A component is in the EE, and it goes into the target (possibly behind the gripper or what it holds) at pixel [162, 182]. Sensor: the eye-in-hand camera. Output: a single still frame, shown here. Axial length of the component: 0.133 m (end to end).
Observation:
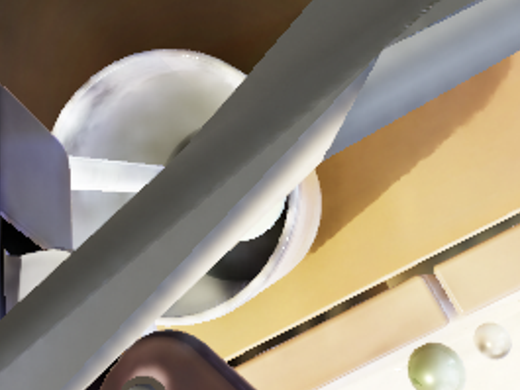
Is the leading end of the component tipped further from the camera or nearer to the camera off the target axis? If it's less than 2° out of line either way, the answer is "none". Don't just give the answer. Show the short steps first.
If it were straight, the component would be seen about 17° from end-on
It's seen about 16° from end-on
Its rear end leans 17 - 16 = 1° nearer to the camera, so its leading end points further from the camera
Answer: none
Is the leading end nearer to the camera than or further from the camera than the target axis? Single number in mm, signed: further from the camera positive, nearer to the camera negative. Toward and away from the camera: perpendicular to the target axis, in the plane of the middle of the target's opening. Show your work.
Leading end at (233,184), target at (162,182)
Gap along the axis ≈ 3.4 mm
Pushed straight in, it lands at (237,185)
Its miss has a component of 73.9 px nearer to the camera
Scale that way ≈ 3.95 px/mm
Offset = 73.9 / 3.95 = 18.7 mm
Answer: -18.7
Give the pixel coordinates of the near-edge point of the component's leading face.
(286,198)
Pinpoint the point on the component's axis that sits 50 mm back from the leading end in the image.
(161,179)
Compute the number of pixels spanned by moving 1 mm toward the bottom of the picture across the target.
4.1
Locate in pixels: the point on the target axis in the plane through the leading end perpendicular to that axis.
(157,181)
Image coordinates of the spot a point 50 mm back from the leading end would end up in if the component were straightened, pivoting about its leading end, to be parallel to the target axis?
(161,165)
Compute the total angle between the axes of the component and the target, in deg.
3°
